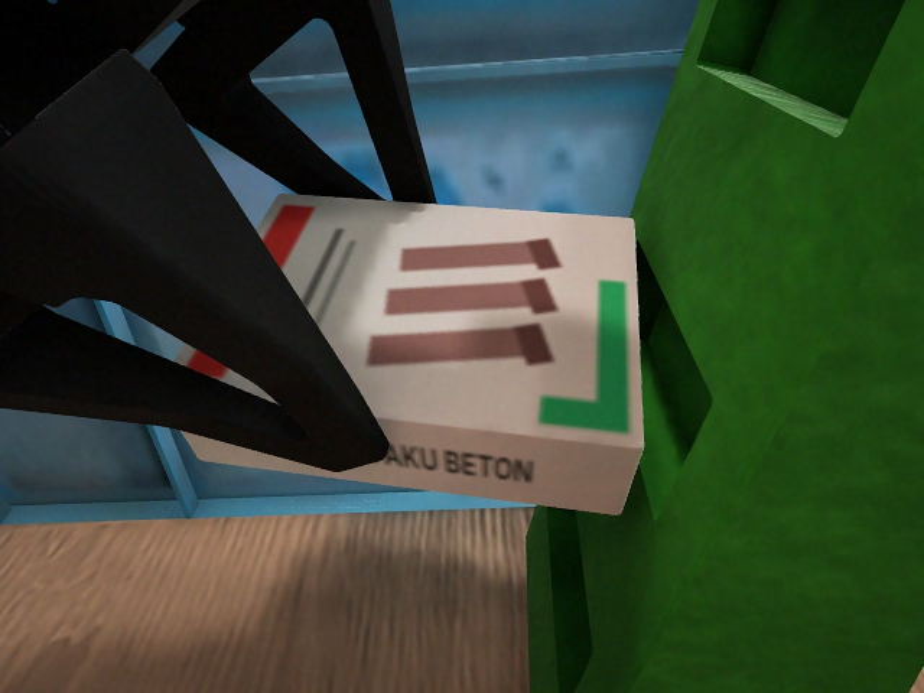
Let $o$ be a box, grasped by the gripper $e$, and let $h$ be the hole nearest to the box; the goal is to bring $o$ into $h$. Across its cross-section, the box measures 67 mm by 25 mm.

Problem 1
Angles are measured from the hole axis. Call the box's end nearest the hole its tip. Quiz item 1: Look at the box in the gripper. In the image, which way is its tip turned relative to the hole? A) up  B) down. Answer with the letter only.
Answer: A

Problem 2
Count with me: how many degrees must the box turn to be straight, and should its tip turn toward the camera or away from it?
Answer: 9 degrees, away from the camera.
